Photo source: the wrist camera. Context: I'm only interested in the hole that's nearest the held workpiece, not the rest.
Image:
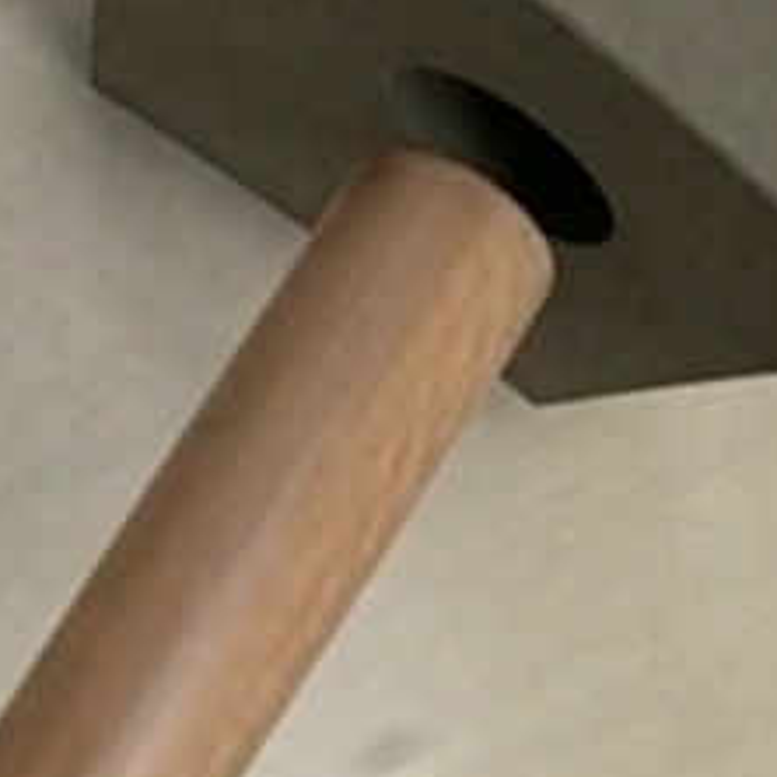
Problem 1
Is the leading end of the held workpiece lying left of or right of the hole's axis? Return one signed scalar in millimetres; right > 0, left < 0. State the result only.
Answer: 0.5
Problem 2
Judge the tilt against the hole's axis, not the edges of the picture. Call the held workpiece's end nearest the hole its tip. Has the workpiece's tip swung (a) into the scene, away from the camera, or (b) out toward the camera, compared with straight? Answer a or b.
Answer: a
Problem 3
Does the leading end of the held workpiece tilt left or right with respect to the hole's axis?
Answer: Left
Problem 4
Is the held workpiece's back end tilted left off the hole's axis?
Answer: No
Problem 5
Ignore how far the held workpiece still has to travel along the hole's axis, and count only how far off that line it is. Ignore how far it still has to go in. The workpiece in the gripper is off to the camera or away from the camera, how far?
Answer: Away from the camera, 1.7 mm.
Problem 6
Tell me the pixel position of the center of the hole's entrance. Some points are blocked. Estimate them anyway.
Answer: [496, 157]
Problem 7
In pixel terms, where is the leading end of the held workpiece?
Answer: [460, 215]
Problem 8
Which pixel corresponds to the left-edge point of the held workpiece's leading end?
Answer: [365, 155]
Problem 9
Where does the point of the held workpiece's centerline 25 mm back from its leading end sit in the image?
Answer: [352, 385]
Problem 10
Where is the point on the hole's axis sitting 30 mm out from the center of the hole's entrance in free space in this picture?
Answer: [351, 359]
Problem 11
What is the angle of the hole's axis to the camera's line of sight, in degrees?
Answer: 68
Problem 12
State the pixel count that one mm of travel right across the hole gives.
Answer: 9.3
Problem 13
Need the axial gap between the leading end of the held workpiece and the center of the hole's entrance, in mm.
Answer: 8.0
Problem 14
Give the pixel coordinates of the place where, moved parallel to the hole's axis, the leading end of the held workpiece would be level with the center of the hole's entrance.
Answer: [497, 164]
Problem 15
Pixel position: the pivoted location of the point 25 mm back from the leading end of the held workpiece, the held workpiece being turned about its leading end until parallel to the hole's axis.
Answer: [338, 385]
